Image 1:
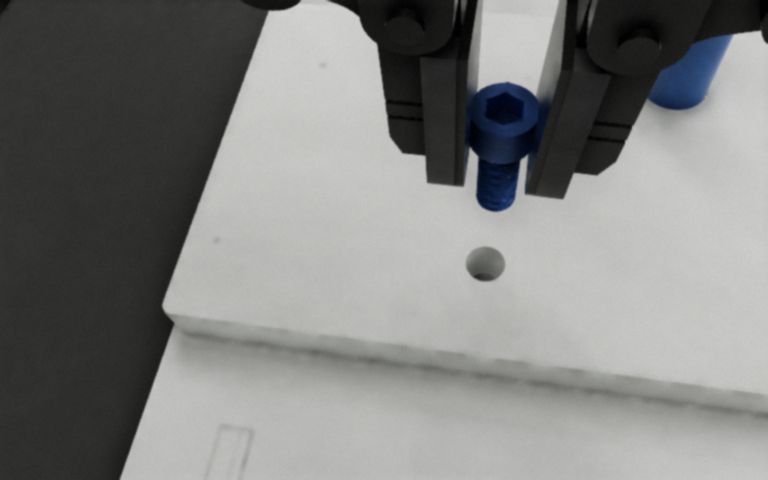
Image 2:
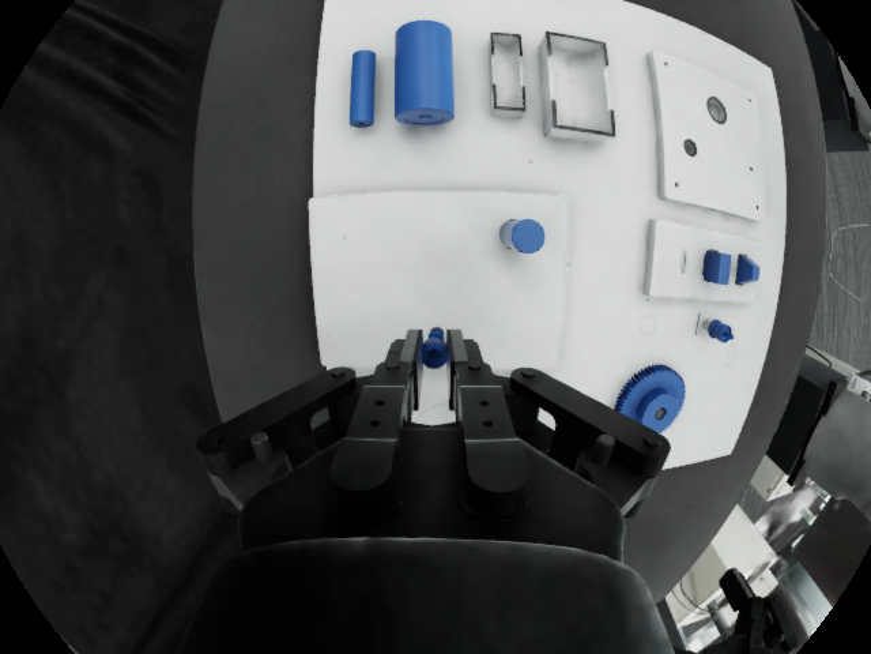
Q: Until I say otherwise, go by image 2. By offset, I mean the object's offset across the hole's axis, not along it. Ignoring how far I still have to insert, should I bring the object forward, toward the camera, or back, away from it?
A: I should bring it back.
